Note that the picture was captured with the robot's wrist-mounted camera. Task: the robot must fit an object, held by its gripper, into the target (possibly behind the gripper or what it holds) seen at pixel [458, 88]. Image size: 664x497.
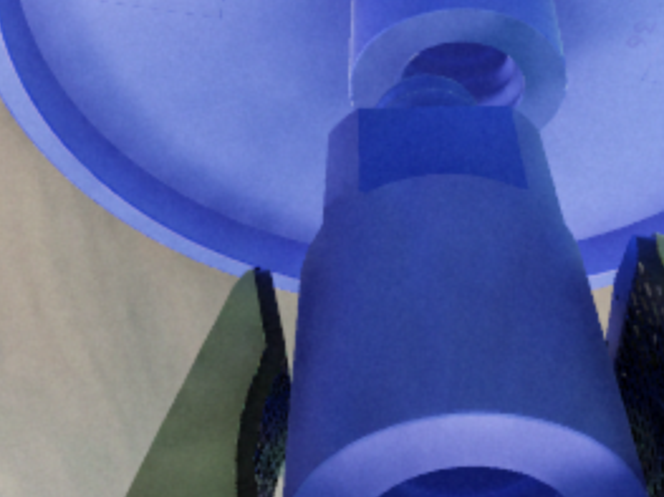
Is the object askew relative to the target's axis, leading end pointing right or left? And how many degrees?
2° left

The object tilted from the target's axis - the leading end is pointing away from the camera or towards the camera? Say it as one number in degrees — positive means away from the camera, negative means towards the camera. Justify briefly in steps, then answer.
If it were straight, the object would be seen about 47° from end-on
It's seen about 34° from end-on
Its tail end leans 47 - 34 = 13° towards the camera, so its leading end points away from the camera
=> +13

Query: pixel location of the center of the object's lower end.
[424, 109]

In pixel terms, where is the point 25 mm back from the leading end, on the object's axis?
[431, 190]

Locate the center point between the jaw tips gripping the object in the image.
[442, 264]

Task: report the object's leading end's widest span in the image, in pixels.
91

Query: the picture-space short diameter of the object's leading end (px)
75

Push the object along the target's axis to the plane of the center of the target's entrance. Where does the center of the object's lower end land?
[423, 90]

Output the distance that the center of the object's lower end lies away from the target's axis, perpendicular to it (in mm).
7.0

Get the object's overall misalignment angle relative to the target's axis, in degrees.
14
